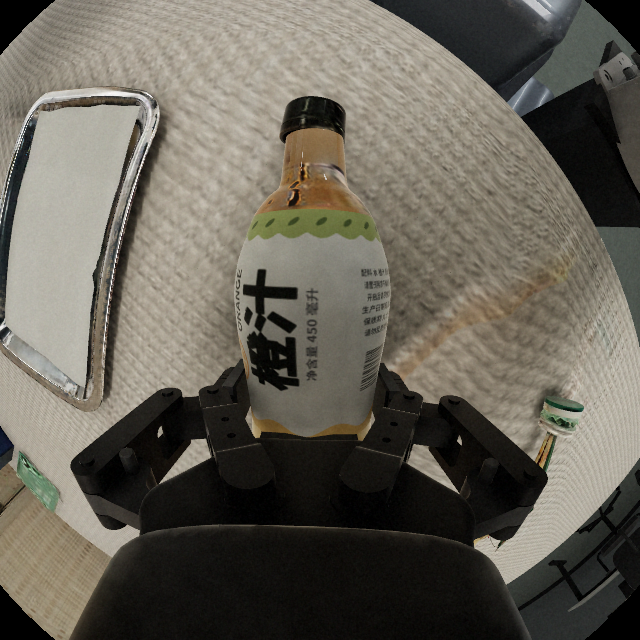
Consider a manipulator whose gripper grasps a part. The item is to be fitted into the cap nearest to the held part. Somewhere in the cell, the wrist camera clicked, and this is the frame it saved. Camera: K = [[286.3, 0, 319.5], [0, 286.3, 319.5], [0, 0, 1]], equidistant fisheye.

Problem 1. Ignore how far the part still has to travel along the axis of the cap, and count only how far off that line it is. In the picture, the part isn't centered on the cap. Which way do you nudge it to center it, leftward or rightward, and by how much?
Leftward, 1 mm

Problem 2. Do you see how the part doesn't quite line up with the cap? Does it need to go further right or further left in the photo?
It needs to go further left.

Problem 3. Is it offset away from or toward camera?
Toward

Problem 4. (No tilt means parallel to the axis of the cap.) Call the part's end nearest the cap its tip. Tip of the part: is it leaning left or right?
Left.

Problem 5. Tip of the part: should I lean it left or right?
Right.
